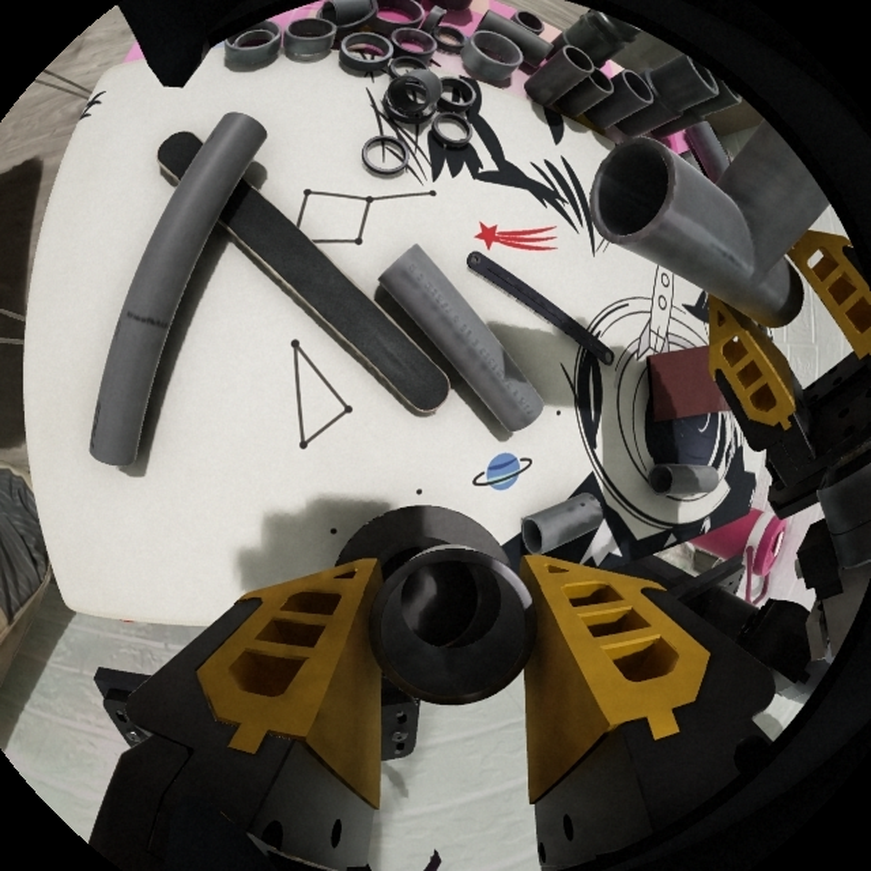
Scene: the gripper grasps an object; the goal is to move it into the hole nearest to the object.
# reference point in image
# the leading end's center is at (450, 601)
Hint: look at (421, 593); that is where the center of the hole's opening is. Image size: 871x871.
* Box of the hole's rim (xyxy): [362, 536, 481, 651]
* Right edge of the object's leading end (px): (509, 599)
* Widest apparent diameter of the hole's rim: 119 px
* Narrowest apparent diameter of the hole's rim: 115 px
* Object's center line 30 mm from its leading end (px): (453, 625)
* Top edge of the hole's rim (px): (421, 536)
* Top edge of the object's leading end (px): (450, 544)
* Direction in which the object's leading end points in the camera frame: [0.02, 0.27, 0.96]
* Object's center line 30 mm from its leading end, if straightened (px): (453, 594)
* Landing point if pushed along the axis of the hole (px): (450, 603)
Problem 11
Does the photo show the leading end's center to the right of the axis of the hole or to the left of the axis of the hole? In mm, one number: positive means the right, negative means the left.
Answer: 9.2
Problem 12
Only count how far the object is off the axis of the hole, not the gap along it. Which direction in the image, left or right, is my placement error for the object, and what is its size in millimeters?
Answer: Right, 9.2 mm
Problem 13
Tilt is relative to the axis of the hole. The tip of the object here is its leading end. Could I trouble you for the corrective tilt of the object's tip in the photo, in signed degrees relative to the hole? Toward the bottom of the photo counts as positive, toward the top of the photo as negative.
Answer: +13°
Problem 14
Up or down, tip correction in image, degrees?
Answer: Down 13°
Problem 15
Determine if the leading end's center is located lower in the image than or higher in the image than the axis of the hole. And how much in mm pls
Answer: Lower, 3.1 mm
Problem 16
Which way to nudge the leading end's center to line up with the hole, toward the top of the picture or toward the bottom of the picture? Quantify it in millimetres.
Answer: Up, 3.1 mm
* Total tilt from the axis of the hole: 13°
